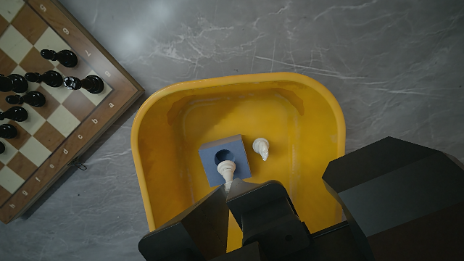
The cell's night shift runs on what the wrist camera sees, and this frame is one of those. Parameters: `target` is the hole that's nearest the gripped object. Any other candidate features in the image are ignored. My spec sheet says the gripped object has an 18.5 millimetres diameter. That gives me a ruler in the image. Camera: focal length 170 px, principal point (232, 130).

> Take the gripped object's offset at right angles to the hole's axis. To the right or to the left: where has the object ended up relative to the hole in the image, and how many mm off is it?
To the right, 2.5 mm
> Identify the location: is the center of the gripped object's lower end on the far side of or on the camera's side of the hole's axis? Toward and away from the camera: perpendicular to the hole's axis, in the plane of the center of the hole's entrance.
Far side
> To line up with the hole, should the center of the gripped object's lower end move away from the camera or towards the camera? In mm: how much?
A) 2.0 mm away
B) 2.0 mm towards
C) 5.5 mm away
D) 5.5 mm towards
D
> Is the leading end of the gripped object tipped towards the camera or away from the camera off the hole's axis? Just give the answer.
Towards
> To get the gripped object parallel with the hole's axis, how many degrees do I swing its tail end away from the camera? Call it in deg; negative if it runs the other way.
-24
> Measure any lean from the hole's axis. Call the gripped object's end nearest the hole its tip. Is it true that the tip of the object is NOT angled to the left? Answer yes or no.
no
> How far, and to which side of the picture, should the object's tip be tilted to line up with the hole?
14° to the right
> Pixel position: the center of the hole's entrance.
(224, 159)
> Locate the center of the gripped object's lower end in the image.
(226, 166)
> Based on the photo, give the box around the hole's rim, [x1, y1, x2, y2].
[214, 149, 234, 168]
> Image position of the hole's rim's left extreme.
(214, 158)
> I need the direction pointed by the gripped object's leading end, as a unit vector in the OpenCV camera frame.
[-0.19, -0.60, 0.78]
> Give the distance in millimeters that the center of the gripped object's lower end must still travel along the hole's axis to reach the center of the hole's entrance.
Can't tell exactly at this size: about 0 to 19 mm. A closer look would settle it.
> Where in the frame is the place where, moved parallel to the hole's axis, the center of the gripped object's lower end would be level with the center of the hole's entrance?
(226, 164)
